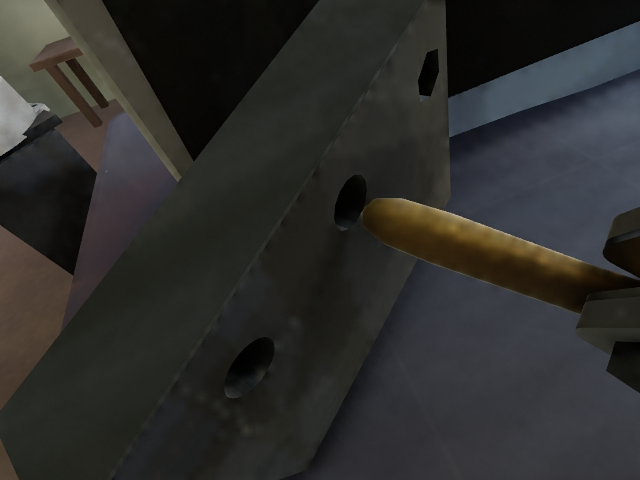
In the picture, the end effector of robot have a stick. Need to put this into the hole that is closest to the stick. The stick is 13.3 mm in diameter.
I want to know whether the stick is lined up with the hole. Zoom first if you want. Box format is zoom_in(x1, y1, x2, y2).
zoom_in(290, 90, 550, 350)
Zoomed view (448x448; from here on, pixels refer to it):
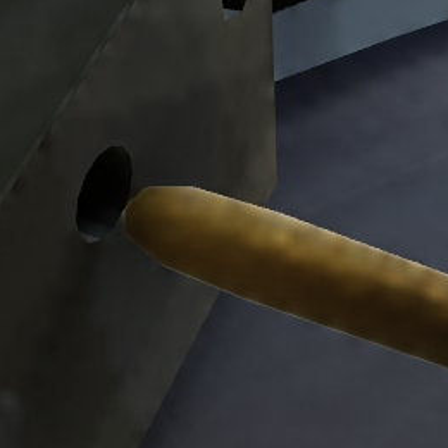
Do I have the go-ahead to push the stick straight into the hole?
No. Move the stick 2.5 mm to the near side. Then slide it straight in.
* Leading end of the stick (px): [129, 209]
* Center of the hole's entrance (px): [105, 195]
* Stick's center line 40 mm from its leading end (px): [397, 304]
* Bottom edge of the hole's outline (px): [88, 242]
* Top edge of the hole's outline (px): [122, 146]
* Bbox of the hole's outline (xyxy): [76, 145, 132, 242]
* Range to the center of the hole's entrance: 9.4 cm
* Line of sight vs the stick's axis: 64 deg
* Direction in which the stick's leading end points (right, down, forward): [-0.78, -0.35, 0.52]
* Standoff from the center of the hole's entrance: 3.7 mm
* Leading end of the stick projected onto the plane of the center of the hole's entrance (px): [110, 203]
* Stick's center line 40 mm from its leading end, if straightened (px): [397, 303]
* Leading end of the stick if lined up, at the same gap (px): [125, 201]
